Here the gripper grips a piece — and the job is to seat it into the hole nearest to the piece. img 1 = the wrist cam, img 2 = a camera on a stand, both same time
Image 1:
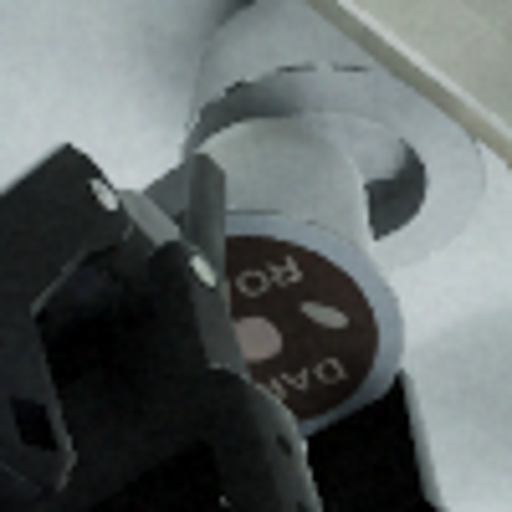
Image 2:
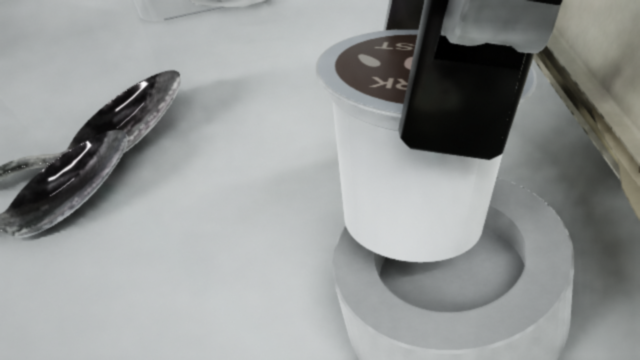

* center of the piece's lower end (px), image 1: [273, 197]
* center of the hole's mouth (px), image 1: [330, 183]
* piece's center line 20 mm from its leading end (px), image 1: [265, 254]
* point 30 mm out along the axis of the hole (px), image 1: [318, 298]
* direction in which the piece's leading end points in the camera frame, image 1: [0.09, -0.58, 0.81]
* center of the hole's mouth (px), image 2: [448, 251]
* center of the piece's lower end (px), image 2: [412, 220]
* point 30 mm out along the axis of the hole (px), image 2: [439, 167]
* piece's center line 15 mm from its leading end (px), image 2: [416, 172]
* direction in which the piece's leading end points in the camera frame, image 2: [0.00, 0.85, 0.53]
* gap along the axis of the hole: 5.8 mm
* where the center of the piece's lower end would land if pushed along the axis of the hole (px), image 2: [414, 234]
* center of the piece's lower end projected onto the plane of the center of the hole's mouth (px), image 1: [276, 176]
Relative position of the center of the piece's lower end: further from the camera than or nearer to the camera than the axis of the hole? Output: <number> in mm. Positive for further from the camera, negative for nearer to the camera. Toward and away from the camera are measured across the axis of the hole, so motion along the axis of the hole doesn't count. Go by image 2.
7.3
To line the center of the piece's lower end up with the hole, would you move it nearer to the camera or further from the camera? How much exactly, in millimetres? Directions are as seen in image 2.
7.3 mm nearer
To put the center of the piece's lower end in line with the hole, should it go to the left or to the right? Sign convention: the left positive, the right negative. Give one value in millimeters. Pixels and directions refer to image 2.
-8.4
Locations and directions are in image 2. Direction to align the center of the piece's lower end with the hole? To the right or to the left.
right
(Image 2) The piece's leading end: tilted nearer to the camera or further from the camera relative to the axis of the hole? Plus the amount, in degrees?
11° nearer
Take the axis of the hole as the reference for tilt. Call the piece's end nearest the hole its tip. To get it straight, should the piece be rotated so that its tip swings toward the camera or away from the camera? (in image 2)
Away from the camera
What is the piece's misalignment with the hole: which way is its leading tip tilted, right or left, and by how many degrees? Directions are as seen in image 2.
Left, 10 degrees
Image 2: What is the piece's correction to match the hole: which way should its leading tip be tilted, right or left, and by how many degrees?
Right, 10 degrees
